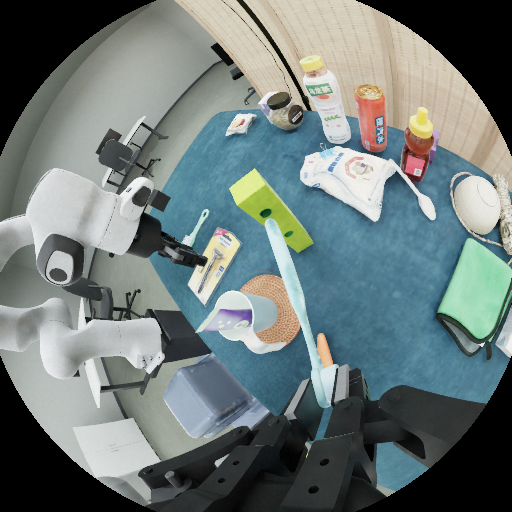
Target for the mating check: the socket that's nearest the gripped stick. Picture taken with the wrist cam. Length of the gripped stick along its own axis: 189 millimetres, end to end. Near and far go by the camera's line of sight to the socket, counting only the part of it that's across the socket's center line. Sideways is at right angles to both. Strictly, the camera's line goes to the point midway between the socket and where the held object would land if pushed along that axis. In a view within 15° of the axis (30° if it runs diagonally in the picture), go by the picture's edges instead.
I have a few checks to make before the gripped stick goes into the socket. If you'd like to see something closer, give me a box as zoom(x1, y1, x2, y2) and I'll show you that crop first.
zoom(220, 190, 320, 290)
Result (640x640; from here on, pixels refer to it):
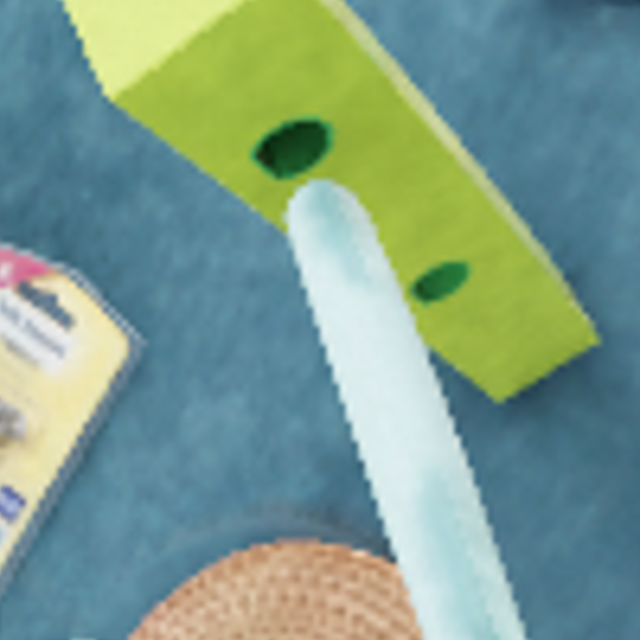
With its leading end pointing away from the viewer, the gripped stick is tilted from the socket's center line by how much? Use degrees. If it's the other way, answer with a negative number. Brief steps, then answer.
If it were straight, the gripped stick would be seen about 56° from end-on
It's seen about 35° from end-on
Its tail end leans 56 - 35 = 21° toward the viewer, so its leading end points away from the viewer
So: 21
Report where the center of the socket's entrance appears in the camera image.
[292, 149]
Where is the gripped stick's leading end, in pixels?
[315, 196]
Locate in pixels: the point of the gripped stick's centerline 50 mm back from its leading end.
[381, 375]
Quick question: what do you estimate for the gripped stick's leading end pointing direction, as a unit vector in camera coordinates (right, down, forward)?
[-0.14, -0.68, 0.72]
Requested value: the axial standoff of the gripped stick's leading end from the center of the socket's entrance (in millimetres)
11.4 mm
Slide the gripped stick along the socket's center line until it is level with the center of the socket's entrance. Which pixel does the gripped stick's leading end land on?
[291, 151]
